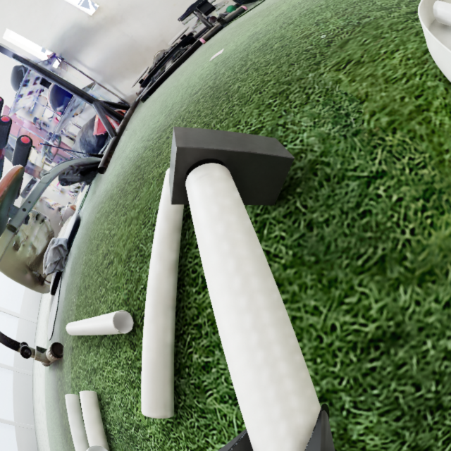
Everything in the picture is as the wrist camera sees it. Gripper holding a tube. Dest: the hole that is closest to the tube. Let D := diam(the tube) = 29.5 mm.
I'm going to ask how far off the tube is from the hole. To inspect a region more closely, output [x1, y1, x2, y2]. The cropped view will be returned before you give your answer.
[80, 100, 300, 320]
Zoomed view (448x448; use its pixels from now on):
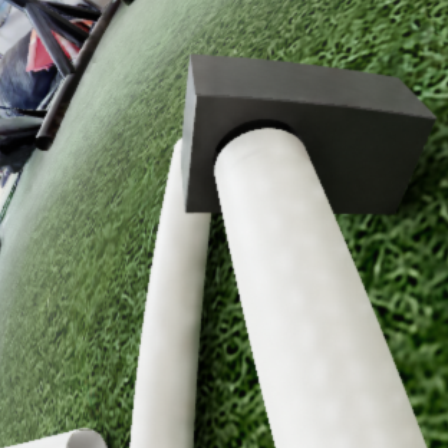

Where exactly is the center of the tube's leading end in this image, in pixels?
(261, 166)

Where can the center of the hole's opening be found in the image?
(259, 160)

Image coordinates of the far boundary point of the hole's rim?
(270, 194)

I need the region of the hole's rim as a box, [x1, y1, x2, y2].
[212, 119, 305, 197]

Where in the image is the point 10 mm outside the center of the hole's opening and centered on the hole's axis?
(265, 178)

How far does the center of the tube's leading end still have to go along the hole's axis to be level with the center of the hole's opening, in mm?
4.1 mm

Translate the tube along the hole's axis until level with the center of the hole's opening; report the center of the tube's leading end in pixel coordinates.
(259, 159)

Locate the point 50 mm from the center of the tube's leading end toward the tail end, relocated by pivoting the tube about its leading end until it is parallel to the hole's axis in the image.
(300, 288)

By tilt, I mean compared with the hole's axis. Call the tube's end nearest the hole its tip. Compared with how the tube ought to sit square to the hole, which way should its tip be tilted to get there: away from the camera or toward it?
Away from the camera

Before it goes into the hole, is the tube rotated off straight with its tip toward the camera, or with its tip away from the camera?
It's rotated with its tip toward the camera.

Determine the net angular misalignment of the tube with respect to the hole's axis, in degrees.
5 degrees
